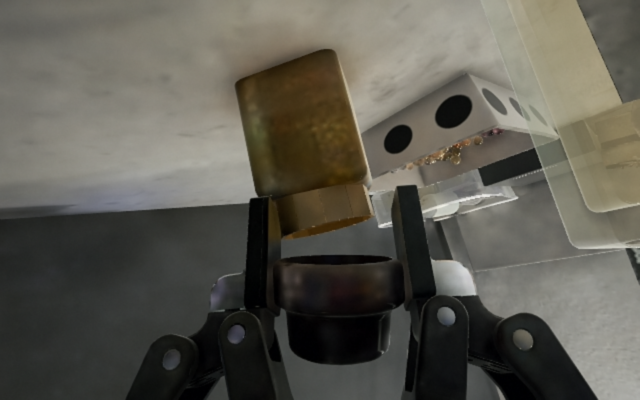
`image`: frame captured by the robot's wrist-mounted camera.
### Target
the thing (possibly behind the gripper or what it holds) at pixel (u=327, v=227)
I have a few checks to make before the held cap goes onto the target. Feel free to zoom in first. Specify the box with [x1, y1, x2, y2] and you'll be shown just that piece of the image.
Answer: [230, 100, 490, 360]
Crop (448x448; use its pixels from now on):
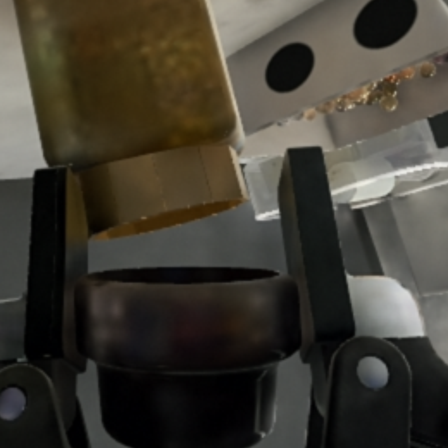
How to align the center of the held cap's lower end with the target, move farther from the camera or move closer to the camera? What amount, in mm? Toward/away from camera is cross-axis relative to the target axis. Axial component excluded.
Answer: Can't tell exactly from this view: probably between 4 mm farther and 22 mm farther. A closer look or another angle would help.
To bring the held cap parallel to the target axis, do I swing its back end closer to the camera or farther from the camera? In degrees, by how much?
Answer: closer, 5.5°
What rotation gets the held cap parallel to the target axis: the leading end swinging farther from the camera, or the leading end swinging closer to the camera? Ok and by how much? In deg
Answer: farther, 5.5°
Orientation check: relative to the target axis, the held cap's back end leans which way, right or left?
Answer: left
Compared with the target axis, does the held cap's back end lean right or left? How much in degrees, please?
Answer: left, 13.3°
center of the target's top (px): (168, 220)
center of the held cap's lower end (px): (184, 273)
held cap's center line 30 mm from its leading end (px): (186, 423)
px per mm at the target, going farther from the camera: 0.4
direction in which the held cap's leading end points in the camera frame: [-0.01, -1.00, 0.08]
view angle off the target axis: 84.4°
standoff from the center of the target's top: 13 mm
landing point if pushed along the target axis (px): (169, 213)
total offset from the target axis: 15 mm
